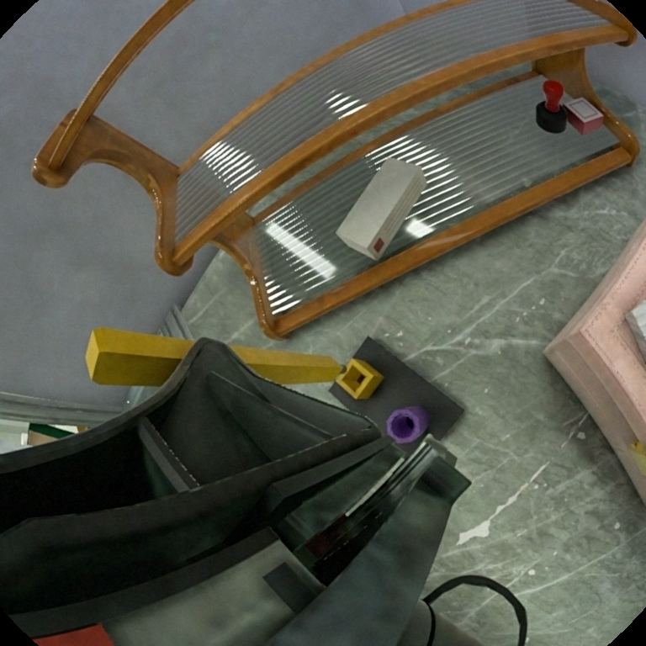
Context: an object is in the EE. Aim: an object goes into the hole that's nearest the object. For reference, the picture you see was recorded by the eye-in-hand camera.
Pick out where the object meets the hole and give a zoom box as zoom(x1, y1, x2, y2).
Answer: zoom(290, 320, 390, 420)
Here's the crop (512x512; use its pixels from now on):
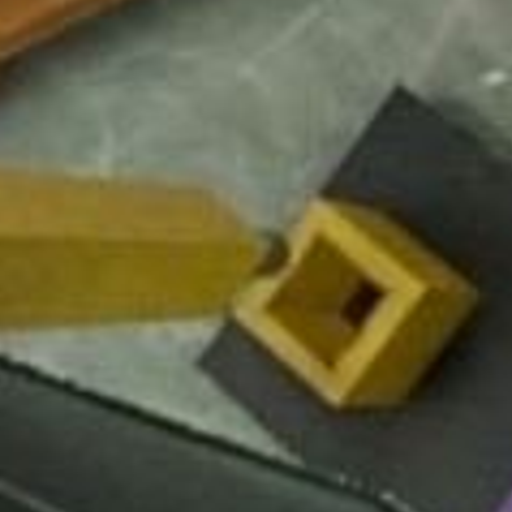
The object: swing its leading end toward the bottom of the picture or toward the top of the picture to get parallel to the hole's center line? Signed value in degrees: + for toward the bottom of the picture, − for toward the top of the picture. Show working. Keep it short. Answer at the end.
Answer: Leading end at (276, 253)
50 mm back along its center line: (113, 251)
If it were straight, that would be at (112, 226)
The difference has a component of 24.6 px toward the bottom of the picture
At about 7.63 px/mm, that's 24.6 / 7.63 = 3.2 mm
Its back end leans asin(3.2 / 50) = 4° that way, so its leading end points toward the top of the picture
=> 4
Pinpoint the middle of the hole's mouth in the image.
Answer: (326, 301)
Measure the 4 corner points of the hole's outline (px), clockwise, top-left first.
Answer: (320, 232), (391, 292), (333, 369), (264, 309)
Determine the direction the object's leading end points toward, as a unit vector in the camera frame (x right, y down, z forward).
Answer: [0.49, 0.14, 0.86]
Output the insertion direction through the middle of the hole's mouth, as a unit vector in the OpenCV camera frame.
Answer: [0.49, 0.21, 0.85]
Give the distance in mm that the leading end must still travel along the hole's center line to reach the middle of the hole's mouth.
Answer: 21.7 mm
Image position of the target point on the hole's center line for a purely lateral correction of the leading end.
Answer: (272, 295)
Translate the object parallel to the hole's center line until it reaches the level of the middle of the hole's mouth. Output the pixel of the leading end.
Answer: (329, 262)
